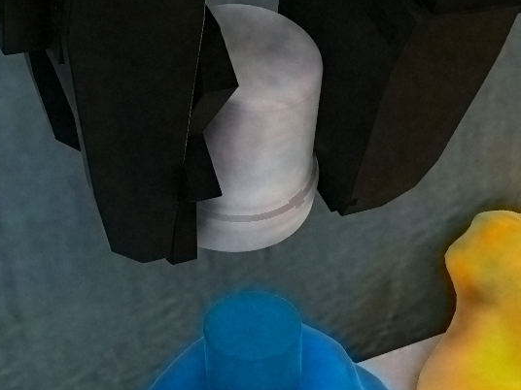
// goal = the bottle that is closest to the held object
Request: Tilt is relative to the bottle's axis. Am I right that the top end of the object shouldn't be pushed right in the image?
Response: Yes
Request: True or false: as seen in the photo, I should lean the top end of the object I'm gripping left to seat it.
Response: True
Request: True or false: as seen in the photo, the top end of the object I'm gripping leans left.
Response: False
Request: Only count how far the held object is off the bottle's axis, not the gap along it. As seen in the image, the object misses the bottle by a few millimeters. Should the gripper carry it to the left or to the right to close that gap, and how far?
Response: To the right, 3.2 mm
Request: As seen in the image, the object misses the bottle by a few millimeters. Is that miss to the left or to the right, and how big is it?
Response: To the left, 3.2 mm
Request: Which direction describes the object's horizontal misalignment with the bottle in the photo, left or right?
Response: Left
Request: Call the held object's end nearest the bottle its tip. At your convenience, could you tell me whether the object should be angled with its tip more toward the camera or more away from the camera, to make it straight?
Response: Toward
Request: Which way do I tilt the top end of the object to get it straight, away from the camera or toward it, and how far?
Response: Away from the camera, 10 degrees
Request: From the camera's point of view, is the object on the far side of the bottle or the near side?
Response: The near side
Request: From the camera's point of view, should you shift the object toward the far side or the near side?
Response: The far side
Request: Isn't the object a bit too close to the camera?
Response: Yes
